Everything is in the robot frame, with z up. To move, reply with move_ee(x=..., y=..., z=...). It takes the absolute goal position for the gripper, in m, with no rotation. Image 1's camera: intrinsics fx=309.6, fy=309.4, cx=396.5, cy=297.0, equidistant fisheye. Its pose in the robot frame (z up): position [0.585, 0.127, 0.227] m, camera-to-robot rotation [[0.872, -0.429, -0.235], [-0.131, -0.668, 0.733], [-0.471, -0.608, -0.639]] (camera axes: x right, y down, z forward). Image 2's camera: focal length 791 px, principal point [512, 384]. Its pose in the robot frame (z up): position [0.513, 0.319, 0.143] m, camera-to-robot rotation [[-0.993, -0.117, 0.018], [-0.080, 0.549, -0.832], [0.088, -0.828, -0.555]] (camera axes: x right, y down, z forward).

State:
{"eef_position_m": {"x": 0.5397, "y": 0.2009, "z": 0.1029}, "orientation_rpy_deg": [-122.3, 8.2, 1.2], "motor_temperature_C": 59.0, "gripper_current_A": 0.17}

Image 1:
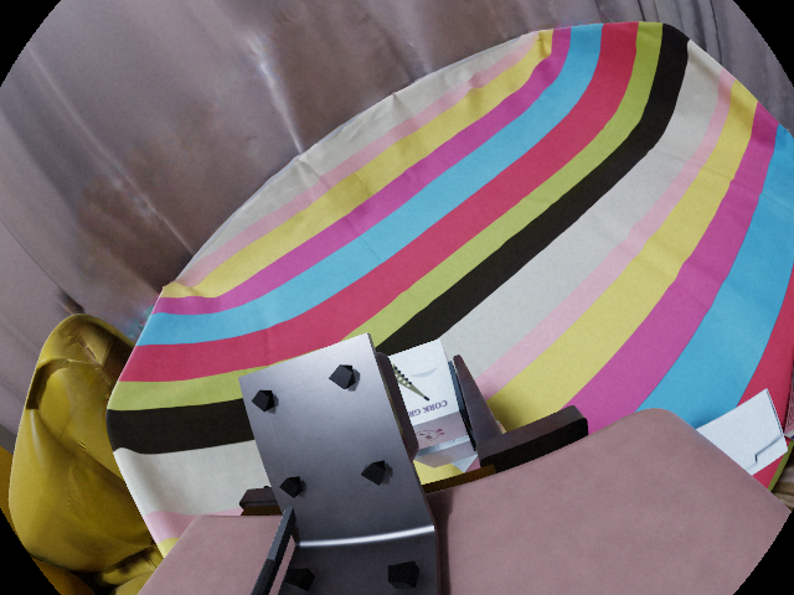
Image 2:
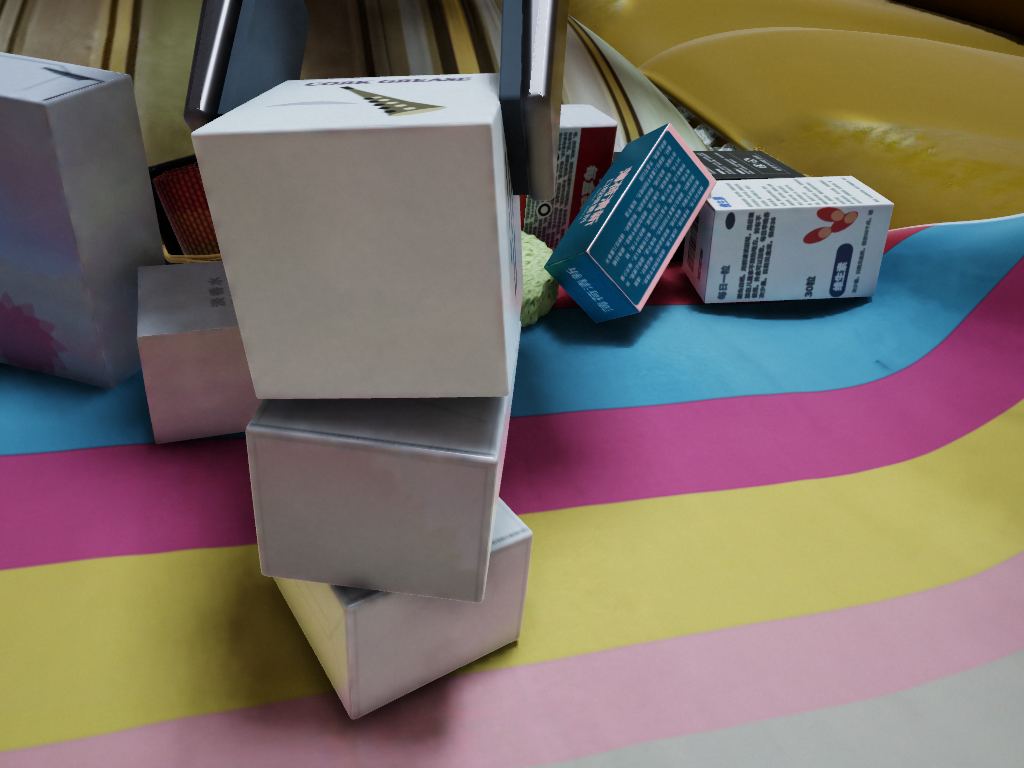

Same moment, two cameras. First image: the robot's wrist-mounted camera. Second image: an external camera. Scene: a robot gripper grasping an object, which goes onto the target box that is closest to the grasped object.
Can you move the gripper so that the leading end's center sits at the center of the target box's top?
move_ee(x=0.5402, y=0.2015, z=0.0977)

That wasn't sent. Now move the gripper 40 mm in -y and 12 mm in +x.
move_ee(x=0.5517, y=0.1609, z=0.1029)
